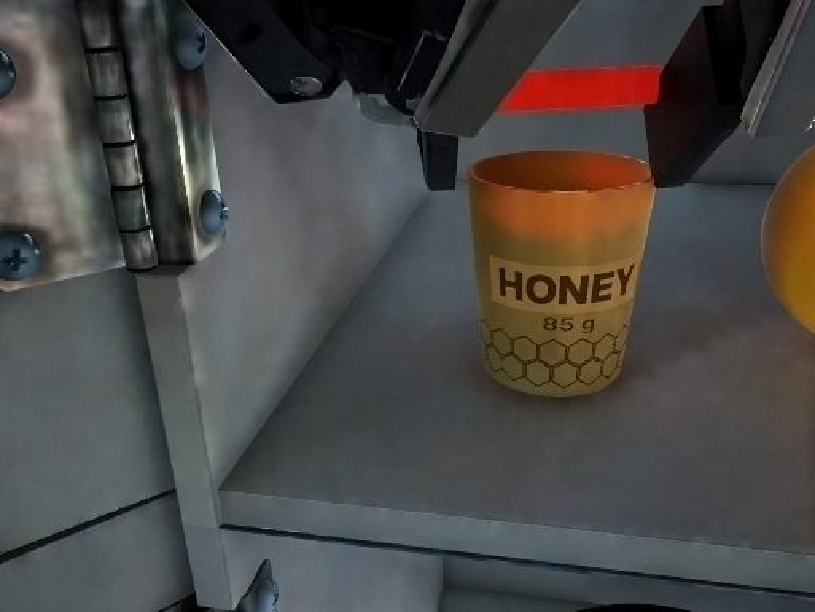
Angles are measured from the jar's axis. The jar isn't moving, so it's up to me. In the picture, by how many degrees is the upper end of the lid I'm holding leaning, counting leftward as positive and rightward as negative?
2°

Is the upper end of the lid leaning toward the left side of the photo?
Yes

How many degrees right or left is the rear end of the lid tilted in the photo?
2° left.

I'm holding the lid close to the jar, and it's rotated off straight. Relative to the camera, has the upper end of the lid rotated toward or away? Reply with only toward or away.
away

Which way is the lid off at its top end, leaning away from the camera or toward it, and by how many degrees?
Away from the camera, 6°

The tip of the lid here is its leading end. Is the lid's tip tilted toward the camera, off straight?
Yes.

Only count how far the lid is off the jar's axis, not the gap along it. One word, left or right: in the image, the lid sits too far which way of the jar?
left
